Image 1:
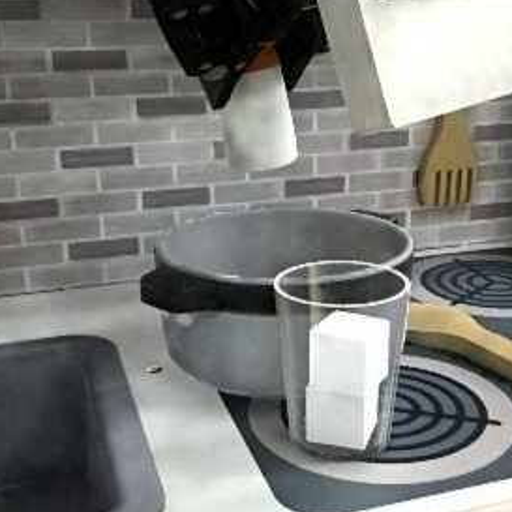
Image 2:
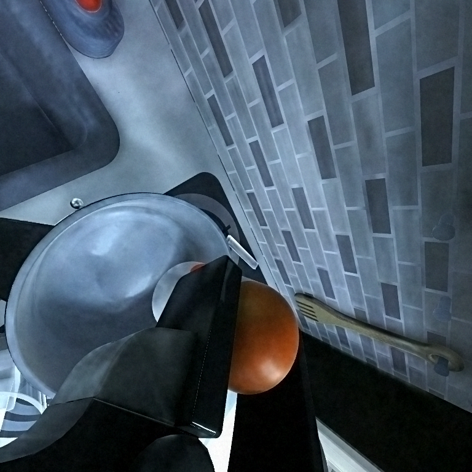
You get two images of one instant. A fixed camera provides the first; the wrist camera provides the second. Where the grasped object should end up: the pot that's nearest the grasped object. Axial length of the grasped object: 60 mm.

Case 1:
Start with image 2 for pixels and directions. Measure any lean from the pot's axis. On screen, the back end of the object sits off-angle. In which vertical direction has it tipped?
Up
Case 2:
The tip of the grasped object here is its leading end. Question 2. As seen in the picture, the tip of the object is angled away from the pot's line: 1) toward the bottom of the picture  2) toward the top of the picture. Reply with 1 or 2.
1
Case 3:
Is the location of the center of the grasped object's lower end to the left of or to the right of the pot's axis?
right
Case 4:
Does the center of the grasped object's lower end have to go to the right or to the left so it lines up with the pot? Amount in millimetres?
left, 3.2 mm
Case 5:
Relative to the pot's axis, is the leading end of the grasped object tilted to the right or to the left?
right
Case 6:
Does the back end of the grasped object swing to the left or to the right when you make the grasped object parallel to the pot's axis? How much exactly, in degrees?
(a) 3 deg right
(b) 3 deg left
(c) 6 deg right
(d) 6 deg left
c
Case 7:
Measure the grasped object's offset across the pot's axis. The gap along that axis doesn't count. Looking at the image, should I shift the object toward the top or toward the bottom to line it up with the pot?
Shift it toward the bottom of the image.
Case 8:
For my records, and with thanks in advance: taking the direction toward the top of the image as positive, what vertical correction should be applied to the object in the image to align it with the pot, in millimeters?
-11.1 mm
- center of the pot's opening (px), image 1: [284, 238]
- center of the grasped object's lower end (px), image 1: [262, 162]
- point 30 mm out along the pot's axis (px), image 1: [283, 177]
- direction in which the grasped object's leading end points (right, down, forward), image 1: [0.12, 0.93, 0.35]
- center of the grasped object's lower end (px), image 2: [188, 296]
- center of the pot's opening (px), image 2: [156, 297]
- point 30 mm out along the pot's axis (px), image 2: [177, 316]
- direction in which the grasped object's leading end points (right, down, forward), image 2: [-0.55, 0.02, 0.83]
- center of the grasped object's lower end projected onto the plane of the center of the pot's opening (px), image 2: [160, 278]
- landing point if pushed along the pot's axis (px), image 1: [264, 234]
